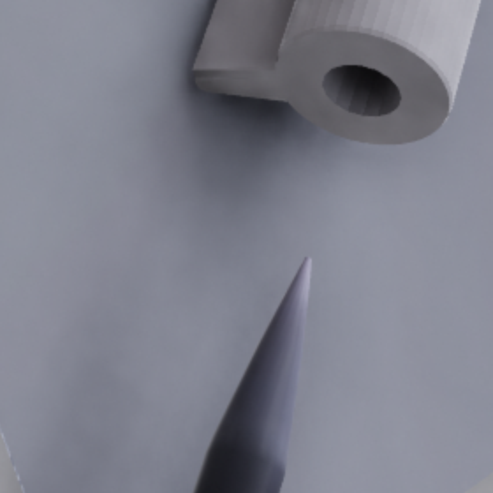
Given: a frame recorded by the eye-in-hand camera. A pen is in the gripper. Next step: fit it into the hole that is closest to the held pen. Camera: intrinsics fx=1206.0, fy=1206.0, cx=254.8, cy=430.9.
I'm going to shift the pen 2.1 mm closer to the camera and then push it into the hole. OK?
No. That move goes the wrong way. Move the pen 2.1 mm farther from the camera. Then guide it straight in.
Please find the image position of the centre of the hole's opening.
[361, 91]
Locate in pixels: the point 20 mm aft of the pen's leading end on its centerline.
[260, 416]
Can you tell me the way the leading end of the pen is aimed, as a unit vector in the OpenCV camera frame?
[0.27, -0.91, 0.32]
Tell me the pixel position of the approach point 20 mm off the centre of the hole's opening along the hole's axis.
[319, 231]
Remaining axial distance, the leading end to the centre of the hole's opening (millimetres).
25.0 mm
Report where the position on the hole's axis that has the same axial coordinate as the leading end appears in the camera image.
[308, 267]
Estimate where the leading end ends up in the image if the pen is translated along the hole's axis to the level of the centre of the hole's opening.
[361, 80]
